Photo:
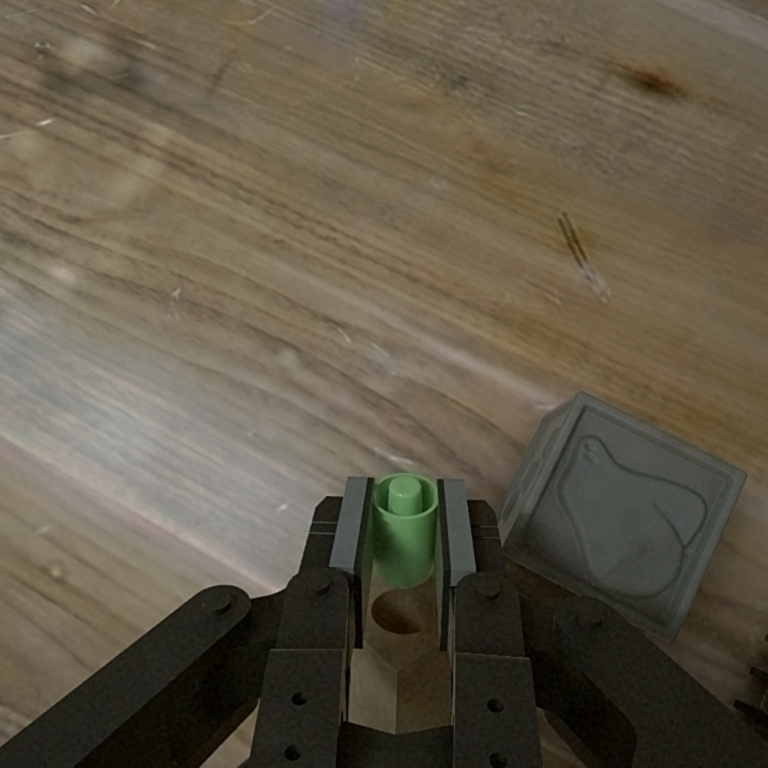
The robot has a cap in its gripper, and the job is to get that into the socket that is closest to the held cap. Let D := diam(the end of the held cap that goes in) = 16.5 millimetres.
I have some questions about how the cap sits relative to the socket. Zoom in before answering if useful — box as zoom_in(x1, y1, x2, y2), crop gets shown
zoom_in(270, 480, 530, 740)
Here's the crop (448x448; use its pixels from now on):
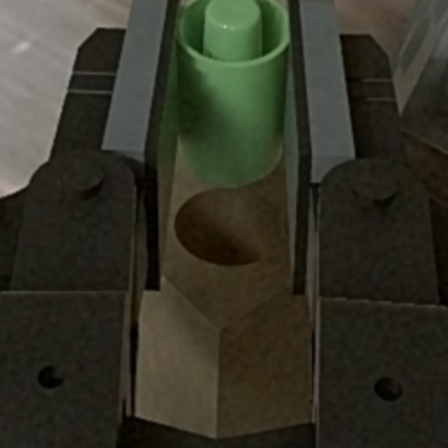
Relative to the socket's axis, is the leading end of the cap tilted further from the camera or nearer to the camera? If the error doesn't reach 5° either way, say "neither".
Further
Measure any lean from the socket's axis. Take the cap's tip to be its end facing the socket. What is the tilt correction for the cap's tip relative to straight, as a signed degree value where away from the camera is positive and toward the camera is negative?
-7.5°
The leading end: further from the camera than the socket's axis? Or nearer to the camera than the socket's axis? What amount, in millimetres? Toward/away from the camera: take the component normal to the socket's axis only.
2 mm nearer
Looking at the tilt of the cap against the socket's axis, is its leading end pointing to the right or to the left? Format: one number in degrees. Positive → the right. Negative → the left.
0.6
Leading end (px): (230, 146)
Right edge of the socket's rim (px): (284, 227)
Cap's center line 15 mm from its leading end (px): (232, 72)
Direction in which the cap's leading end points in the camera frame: [0.00, 0.85, 0.53]
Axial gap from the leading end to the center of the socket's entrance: 17 mm
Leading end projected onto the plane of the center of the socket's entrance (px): (227, 232)
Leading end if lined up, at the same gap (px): (232, 139)
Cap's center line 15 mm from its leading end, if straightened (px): (233, 64)
